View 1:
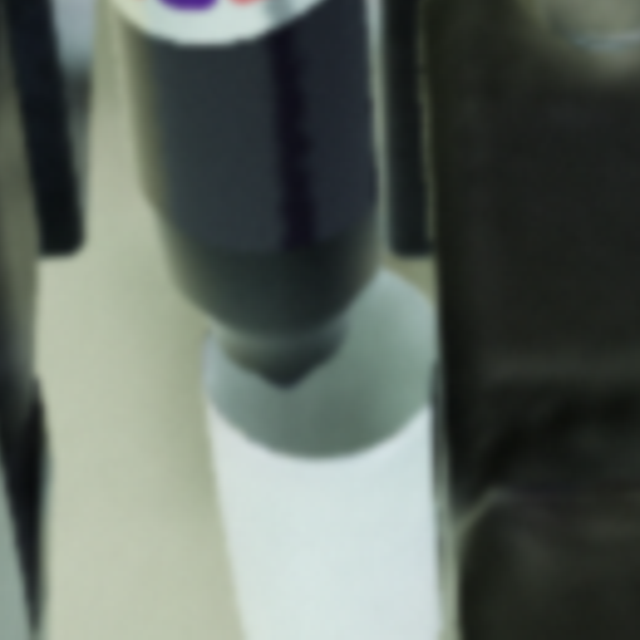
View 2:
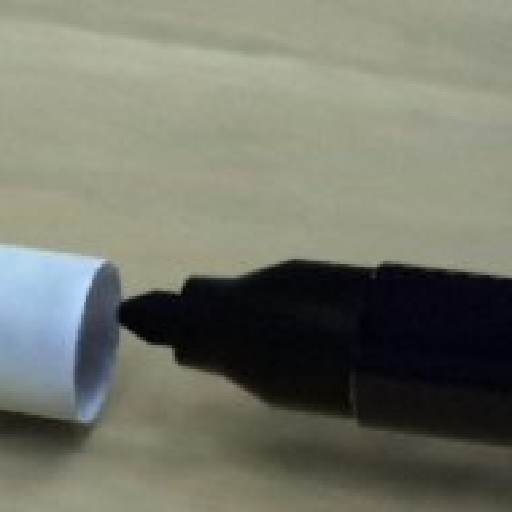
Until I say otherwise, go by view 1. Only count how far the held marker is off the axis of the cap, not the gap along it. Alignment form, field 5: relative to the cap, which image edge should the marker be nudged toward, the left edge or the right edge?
Right edge

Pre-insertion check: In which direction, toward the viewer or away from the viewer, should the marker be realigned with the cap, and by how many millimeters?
Away from the viewer, 2.0 mm

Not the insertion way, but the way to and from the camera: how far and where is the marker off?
2.0 mm too close to the camera

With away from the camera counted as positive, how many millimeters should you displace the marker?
2.0 mm
